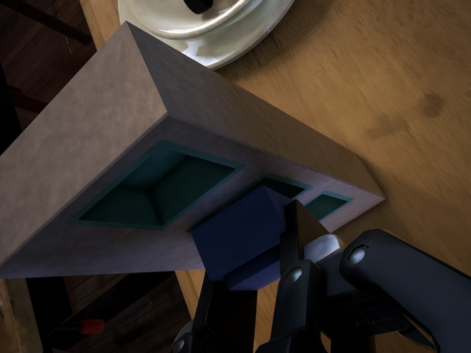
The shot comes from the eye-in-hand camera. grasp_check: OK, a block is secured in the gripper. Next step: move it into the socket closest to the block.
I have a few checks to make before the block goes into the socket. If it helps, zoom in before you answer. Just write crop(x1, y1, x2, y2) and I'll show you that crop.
crop(120, 80, 360, 320)
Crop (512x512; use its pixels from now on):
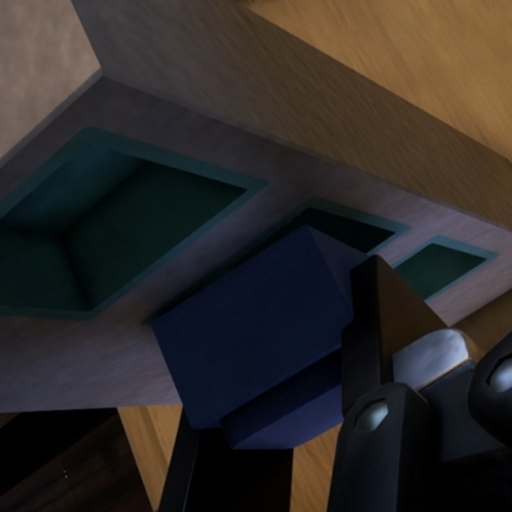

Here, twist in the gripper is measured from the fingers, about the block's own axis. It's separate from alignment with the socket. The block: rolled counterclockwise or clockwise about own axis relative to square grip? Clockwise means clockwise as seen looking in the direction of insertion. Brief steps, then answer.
Across its leading end, its midline runs from (196, 332) to (342, 241)
Square in the fingers, that would run from (201, 333) to (338, 239)
So it's rolled about 6° clockwise
Answer: clockwise

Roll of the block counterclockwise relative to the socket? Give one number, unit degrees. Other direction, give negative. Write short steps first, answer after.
Across its leading end, its midline runs from (196, 332) to (342, 241)
Matched to the socket, that would run from (201, 333) to (337, 239)
So it's rolled about 7° clockwise
Answer: -7

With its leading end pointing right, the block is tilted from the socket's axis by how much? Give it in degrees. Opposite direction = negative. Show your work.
Leading end at (267, 288)
20 mm back along its center line: (316, 392)
If it were straight, that would be at (317, 391)
The difference has a component of 1.6 px left
At about 6.07 px/mm, that's 1.6 / 6.07 = 0.3 mm
Its back end leans asin(0.3 / 20) = 1° that way, so its leading end points right
Answer: 1
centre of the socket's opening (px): (282, 272)
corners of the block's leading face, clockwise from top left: (147, 323), (304, 222), (374, 256), (237, 341)
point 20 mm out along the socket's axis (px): (333, 374)
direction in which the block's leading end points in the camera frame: [-0.39, -0.82, 0.41]
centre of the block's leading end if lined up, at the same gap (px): (286, 279)
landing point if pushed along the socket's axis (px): (263, 281)
